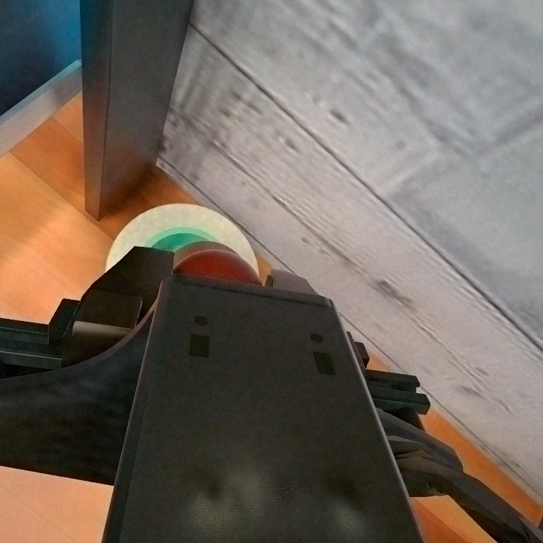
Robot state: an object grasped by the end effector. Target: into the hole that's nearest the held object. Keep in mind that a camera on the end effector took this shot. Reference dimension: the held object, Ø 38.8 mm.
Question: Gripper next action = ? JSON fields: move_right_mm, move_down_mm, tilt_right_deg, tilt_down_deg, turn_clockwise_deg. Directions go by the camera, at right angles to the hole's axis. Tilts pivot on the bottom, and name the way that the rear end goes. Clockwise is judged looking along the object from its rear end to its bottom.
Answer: {"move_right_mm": -5.0, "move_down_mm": -8.9, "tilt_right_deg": 8, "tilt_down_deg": -14, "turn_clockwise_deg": 0}
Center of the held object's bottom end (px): (205, 287)
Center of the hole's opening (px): (186, 276)
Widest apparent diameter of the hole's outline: 90 px
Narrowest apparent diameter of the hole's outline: 87 px
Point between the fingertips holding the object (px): (216, 280)
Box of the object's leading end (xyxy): [157, 241, 251, 334]
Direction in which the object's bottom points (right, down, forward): [-0.18, -0.04, 0.98]
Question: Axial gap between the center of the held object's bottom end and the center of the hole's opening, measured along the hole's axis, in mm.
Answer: Unclear when looking along the axis: roughly 15 to 38 mm. A side view would settle it.
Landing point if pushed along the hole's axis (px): (196, 295)
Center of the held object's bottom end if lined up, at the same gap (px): (194, 266)
